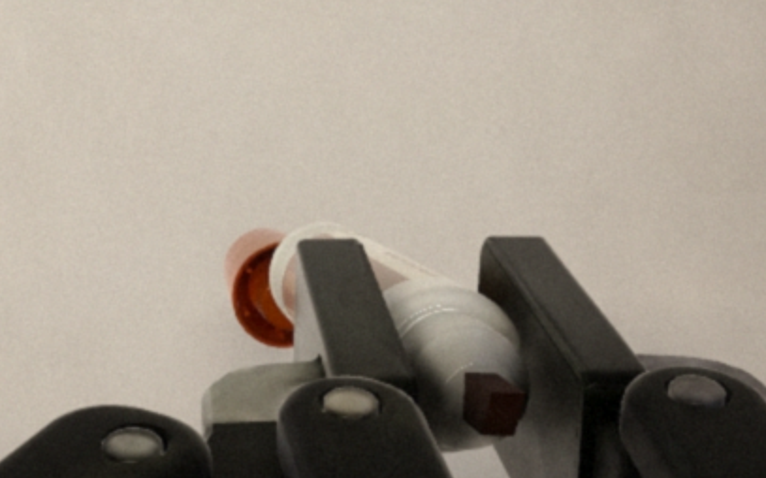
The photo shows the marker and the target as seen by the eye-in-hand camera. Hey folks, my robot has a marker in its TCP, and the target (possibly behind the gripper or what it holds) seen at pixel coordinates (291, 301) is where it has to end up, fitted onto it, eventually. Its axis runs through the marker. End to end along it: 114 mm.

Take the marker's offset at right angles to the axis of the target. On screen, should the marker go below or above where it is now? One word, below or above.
below

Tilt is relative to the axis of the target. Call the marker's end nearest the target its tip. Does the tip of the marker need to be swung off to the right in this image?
No.

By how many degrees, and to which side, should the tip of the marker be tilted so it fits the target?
3° to the left

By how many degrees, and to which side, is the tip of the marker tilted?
3° to the right

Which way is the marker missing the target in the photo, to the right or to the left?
It's missing it to the right.

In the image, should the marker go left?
Yes

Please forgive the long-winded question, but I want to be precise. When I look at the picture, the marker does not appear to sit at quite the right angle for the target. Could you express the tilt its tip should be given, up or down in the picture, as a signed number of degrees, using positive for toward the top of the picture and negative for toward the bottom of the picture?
+5°

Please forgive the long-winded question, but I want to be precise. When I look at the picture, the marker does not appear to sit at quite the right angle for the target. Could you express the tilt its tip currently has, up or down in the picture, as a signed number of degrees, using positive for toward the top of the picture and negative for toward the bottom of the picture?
-5°
